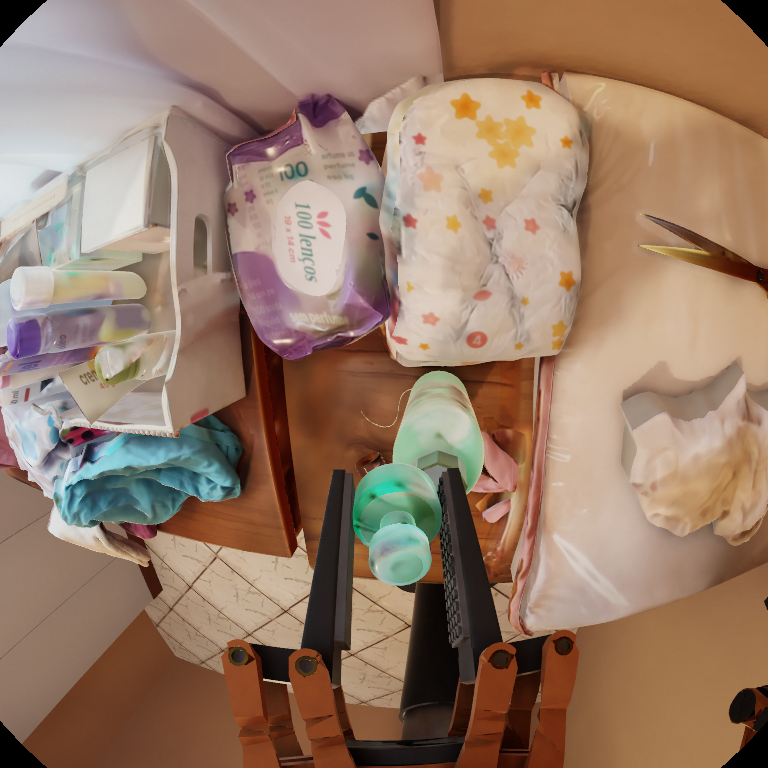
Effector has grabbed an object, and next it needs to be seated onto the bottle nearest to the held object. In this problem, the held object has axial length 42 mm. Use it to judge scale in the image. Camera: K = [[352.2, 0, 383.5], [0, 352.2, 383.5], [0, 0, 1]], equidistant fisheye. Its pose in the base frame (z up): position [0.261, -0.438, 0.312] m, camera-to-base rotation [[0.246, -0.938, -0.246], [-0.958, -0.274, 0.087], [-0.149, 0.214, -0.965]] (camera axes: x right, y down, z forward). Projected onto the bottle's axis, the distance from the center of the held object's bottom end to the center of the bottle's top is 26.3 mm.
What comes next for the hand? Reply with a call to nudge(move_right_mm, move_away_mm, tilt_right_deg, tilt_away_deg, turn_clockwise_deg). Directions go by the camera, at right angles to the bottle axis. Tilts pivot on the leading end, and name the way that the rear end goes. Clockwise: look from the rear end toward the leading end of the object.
nudge(18.0, 7.3, -9, 1, 0)

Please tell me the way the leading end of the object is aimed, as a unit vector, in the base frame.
[-0.04, 0.15, -0.99]

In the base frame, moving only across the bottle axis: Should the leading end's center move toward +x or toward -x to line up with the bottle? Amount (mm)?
3.8 mm -x

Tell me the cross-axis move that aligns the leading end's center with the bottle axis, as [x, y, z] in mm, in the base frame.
[-3.8, -19.1, 0.0]

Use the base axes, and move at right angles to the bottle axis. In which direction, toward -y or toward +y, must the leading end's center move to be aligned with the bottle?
-y

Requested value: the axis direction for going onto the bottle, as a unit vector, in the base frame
[0.00, 0.00, -1.00]

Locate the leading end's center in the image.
(395, 499)

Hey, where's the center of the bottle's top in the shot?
(438, 488)

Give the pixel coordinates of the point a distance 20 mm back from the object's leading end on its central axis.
(397, 527)

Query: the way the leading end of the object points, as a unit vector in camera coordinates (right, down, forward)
[-0.01, -0.21, 0.98]

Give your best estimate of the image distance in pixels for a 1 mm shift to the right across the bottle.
2.1

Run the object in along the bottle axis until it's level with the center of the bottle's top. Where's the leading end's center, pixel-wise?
(402, 471)
